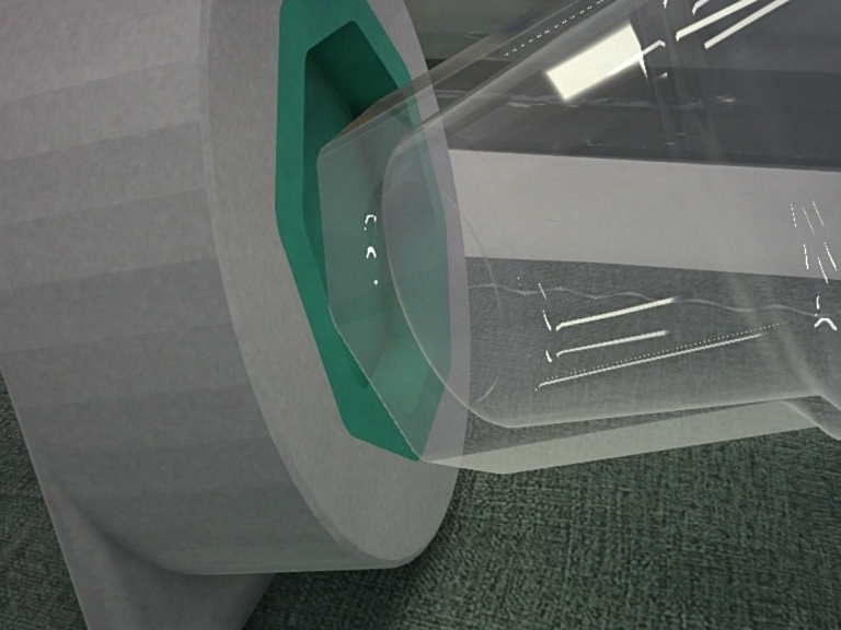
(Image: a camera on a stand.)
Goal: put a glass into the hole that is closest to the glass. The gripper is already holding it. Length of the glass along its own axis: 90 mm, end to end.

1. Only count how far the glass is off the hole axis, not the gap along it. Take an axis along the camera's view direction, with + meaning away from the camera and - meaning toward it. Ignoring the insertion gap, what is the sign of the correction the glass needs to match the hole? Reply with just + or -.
+
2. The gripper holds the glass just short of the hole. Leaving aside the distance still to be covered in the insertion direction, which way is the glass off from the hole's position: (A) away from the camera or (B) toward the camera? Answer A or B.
B
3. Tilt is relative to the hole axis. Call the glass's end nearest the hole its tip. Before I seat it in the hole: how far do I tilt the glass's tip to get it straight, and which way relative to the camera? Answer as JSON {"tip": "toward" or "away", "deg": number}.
{"tip": "toward", "deg": 13}
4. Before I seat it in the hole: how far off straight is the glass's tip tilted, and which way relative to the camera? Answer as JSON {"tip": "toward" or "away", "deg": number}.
{"tip": "away", "deg": 13}
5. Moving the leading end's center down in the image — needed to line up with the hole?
no
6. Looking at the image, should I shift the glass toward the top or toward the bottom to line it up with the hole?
Shift it toward the top of the image.
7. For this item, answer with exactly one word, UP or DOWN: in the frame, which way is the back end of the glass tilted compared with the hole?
UP
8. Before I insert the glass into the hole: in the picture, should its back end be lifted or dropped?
Dropped
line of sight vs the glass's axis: 62 degrees
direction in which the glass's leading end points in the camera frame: [-0.82, 0.28, 0.50]
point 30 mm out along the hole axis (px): (544, 194)
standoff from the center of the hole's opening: 11.8 mm
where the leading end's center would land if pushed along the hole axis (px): (374, 296)
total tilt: 17 degrees
